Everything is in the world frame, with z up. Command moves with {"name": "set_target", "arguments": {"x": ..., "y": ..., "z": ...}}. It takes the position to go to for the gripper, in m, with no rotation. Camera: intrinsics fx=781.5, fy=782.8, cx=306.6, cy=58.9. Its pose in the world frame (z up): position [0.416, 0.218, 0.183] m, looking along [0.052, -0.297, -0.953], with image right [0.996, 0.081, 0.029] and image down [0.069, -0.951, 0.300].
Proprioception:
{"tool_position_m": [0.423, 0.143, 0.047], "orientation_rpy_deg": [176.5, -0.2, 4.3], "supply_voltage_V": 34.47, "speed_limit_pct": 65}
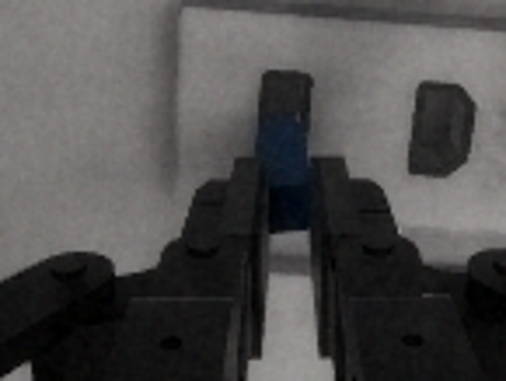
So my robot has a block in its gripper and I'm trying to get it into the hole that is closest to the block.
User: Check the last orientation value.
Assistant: [176.5, -0.2, 4.3]
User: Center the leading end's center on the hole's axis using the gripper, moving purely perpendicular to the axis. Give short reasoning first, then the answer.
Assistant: Now at [0.423, 0.143, 0.047]
Move by [-0.001, 0.003, 0.000]
x: 0.423 - 0.001 = 0.422
y: 0.143 + 0.003 = 0.146
z: 0.047 + 0.000 = 0.047
So: {"name": "set_target", "arguments": {"x": 0.422, "y": 0.146, "z": 0.047}}
